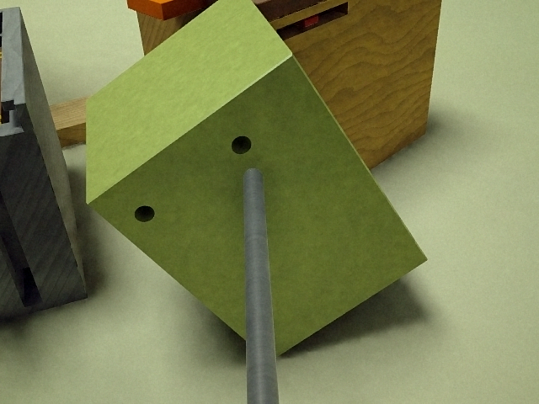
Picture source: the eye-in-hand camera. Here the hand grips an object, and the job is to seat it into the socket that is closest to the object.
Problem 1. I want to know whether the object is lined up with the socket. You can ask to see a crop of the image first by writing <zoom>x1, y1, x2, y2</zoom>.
<zoom>180, 120, 340, 280</zoom>
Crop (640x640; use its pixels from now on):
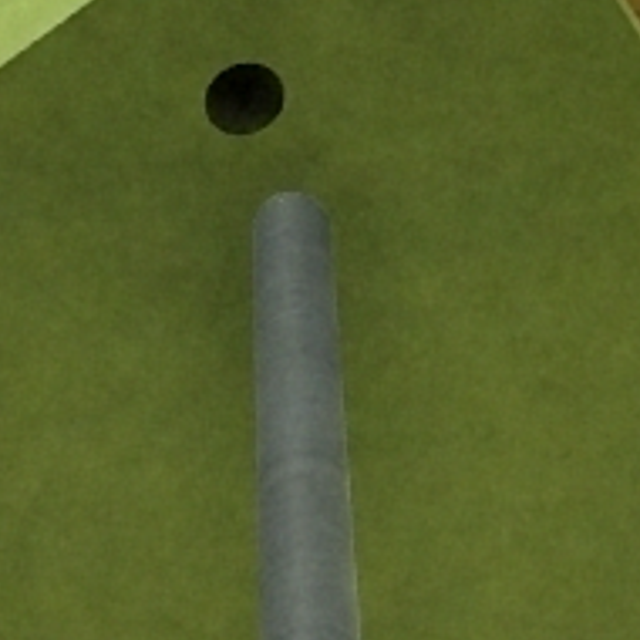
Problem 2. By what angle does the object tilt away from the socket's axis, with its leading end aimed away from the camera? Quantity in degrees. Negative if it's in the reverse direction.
+6.8
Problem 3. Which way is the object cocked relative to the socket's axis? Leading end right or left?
right
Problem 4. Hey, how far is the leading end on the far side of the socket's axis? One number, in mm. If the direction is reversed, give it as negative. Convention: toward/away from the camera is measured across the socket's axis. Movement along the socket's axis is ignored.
+0.4
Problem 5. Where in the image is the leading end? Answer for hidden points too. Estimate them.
(291, 211)
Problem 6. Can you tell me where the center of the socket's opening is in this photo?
(244, 99)
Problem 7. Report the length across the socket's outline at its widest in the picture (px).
82 px
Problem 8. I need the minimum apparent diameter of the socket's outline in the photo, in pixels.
70 px
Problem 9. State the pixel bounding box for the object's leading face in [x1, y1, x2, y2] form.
[254, 179, 327, 243]
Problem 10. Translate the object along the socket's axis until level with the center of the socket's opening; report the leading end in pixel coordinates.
(244, 105)
